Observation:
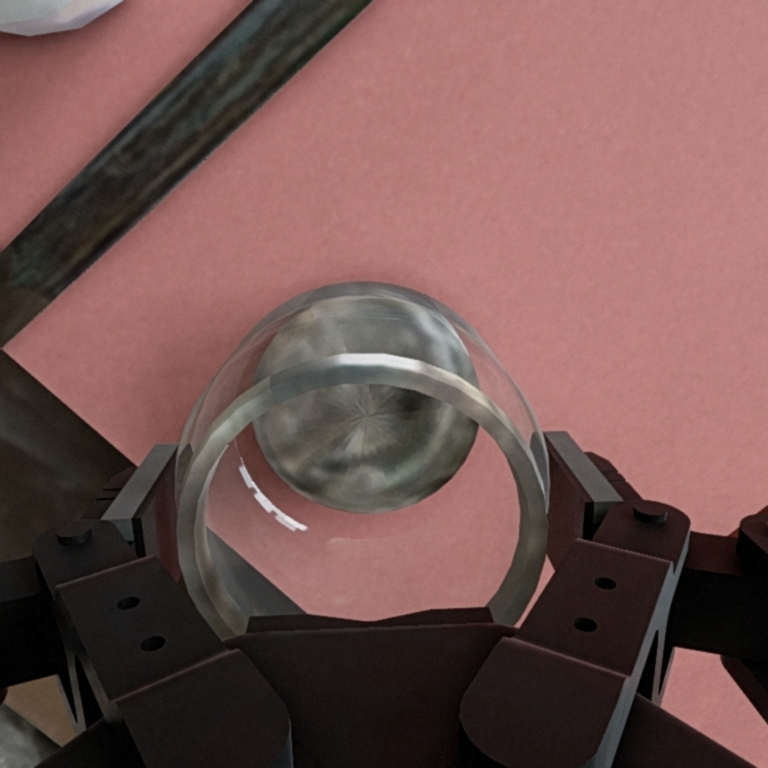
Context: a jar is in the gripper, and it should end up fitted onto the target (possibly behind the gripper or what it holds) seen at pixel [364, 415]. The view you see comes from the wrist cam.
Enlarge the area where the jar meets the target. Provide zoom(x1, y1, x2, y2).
zoom(90, 280, 510, 700)
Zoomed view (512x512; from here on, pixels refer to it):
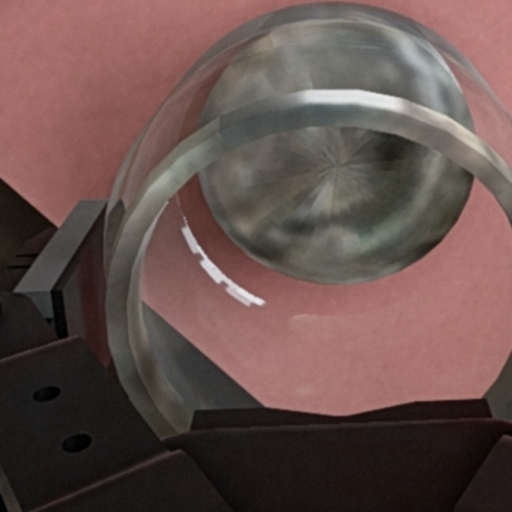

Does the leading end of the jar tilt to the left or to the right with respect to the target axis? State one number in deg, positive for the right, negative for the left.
-1

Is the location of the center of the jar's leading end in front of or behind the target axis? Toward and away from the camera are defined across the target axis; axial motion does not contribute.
in front

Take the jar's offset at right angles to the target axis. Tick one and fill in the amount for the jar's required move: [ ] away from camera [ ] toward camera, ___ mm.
Away from camera, 5 mm

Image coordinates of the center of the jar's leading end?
(333, 175)

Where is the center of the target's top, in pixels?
(335, 164)

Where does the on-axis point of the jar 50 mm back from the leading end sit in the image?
(333, 281)

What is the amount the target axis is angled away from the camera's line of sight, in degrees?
19 deg

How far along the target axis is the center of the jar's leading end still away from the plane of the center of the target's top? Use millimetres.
21 mm

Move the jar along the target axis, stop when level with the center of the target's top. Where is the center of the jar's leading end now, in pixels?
(336, 145)
